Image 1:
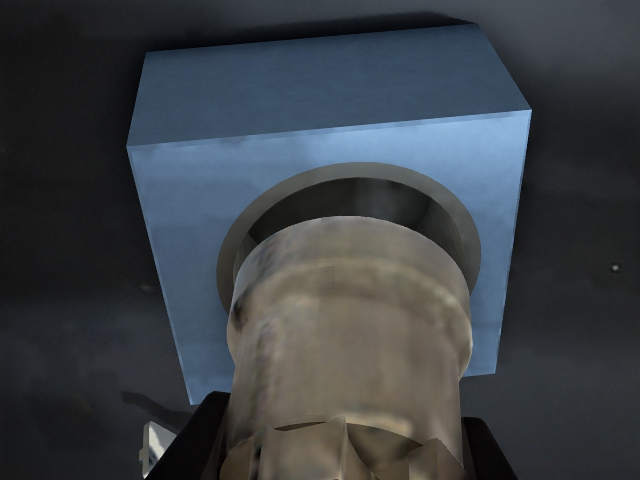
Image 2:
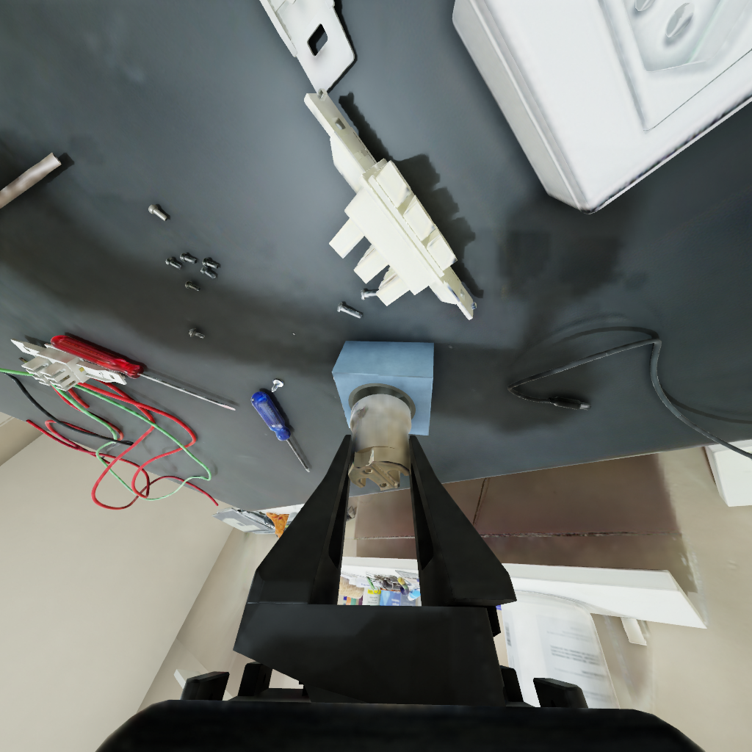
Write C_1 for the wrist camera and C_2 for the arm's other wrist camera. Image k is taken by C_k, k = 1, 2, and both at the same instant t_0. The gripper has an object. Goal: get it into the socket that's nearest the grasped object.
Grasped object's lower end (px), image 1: x=351, y=302
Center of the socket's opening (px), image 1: x=350, y=275
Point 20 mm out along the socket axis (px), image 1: x=364, y=358
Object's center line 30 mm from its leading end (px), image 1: x=341, y=453
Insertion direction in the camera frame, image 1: [-0.09, -0.62, 0.78]
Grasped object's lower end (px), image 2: x=380, y=414
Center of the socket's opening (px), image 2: x=381, y=407
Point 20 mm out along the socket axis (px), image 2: x=376, y=431
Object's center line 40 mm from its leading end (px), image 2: x=380, y=469
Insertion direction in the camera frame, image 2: [0.18, -0.69, 0.70]
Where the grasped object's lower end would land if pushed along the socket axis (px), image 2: x=382, y=407
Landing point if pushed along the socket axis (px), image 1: x=346, y=277

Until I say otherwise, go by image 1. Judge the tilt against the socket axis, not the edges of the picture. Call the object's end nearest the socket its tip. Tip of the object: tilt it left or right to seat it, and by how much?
Left by 9.9°

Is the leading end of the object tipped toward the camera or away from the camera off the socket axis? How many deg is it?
Toward, 2.0°

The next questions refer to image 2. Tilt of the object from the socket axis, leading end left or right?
Left

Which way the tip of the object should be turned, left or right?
It should be turned to the right.
